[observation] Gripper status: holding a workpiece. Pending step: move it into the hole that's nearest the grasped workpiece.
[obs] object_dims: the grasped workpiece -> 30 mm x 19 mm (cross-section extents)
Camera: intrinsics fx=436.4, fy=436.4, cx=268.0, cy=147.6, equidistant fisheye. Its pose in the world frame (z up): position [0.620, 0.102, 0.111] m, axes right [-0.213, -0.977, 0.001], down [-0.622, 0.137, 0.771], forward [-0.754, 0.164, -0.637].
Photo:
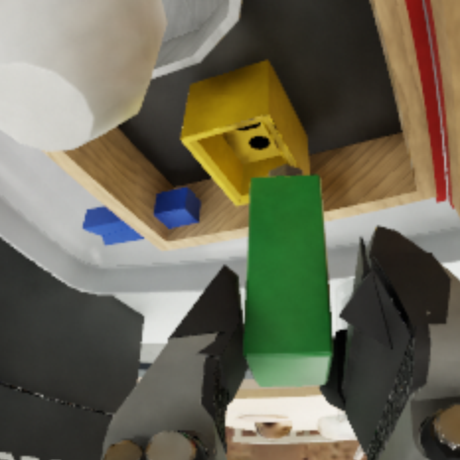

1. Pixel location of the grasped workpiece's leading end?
(286, 186)

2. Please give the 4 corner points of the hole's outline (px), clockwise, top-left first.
(190, 142), (263, 122), (302, 188), (239, 201)

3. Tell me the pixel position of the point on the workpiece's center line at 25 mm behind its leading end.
(288, 259)

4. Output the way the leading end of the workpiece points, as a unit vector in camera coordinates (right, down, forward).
[0.01, -0.72, 0.69]

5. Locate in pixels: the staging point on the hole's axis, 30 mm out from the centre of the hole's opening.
(247, 257)

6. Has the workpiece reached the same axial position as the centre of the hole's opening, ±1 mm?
No

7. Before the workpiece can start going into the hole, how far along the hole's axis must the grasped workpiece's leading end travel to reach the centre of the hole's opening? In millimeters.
5.0 mm

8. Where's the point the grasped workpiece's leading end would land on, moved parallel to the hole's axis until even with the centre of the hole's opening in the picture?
(286, 173)

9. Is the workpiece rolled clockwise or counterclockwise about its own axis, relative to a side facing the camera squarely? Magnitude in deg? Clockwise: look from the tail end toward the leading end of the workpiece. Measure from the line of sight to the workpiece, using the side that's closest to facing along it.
2° counterclockwise

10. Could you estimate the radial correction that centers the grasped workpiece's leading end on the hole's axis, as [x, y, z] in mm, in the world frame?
[5.6, 10.1, 0.0]

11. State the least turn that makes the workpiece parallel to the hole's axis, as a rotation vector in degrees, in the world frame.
[0, -4, 0]

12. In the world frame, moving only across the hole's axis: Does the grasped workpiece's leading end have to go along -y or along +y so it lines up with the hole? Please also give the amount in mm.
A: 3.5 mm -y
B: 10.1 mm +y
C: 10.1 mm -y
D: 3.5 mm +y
B

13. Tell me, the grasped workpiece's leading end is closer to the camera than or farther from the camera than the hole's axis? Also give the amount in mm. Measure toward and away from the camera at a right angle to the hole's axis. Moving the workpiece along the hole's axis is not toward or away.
3.4 mm farther

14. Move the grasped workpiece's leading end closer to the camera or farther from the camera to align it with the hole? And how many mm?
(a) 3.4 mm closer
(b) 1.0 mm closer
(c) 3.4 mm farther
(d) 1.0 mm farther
a

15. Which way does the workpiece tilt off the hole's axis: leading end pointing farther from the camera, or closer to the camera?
Farther

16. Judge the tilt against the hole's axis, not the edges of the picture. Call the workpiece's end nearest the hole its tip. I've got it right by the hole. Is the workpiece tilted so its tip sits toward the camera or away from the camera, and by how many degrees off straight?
Tip away from the camera, 4°

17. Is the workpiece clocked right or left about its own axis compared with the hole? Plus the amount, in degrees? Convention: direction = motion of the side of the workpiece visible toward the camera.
17° right

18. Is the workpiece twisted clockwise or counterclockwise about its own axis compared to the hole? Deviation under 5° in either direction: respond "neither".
Clockwise

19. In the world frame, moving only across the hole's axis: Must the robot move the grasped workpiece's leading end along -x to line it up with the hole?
No

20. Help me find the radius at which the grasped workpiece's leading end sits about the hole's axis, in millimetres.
11.5
